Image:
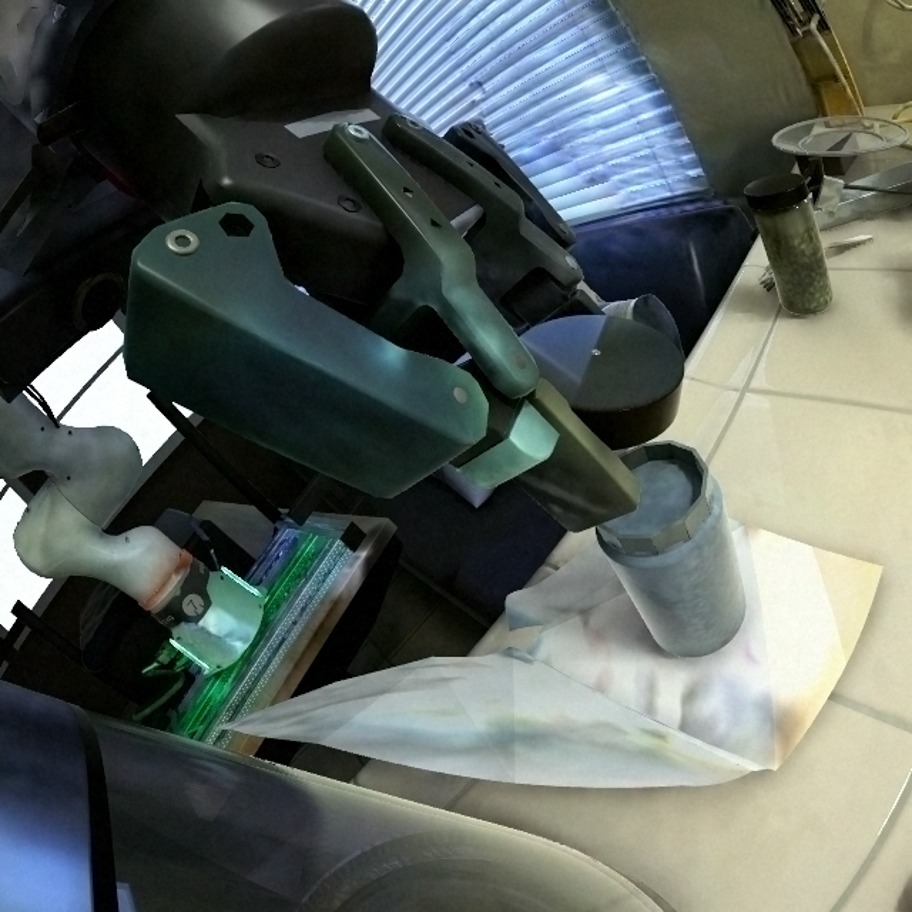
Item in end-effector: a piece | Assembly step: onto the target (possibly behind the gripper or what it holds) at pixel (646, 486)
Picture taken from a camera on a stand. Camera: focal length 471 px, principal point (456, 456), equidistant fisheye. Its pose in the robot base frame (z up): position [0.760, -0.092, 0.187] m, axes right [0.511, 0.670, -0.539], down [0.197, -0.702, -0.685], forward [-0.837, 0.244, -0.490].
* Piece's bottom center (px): (594, 394)
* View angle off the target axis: 45°
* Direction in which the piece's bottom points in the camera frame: [0.16, 0.73, 0.67]
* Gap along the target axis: 35 mm
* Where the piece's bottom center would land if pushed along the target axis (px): (637, 482)
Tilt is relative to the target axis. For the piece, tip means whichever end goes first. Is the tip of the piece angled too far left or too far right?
Too far left
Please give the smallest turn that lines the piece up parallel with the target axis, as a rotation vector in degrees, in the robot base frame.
[14, -20, 0]
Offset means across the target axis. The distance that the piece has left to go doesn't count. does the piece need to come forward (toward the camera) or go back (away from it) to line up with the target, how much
forward, 3 mm
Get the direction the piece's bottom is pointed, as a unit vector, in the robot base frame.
[-0.33, -0.24, -0.91]
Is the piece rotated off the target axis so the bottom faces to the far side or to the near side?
Far side
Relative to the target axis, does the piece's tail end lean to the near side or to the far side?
Near side
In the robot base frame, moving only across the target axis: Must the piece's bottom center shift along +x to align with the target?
Yes
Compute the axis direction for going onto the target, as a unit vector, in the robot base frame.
[0.00, 0.00, -1.00]
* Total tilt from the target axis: 24°
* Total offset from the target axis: 3 mm
